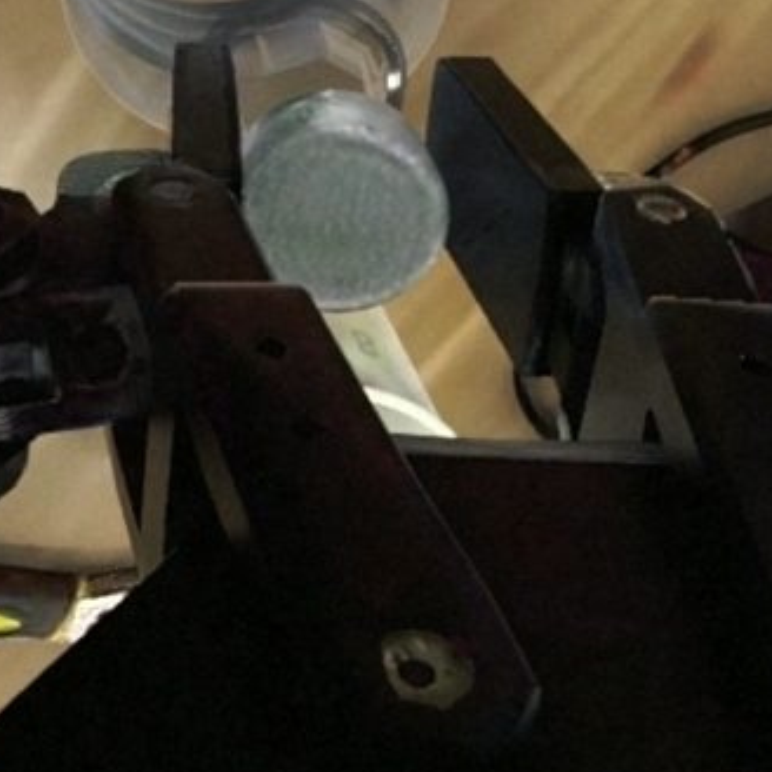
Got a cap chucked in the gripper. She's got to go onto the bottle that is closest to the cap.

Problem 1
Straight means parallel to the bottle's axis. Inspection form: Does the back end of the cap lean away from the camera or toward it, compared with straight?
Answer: The back end leans 4° toward the camera.
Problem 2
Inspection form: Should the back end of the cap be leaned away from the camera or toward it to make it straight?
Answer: The back end should be leaned 4° away from the camera.
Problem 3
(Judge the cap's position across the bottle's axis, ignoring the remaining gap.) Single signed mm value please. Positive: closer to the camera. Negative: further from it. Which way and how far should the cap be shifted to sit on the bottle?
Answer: 7
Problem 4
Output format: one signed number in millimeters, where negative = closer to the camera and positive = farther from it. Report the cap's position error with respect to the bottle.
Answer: 7
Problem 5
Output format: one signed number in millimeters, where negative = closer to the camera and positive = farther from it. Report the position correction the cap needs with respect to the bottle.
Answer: -7
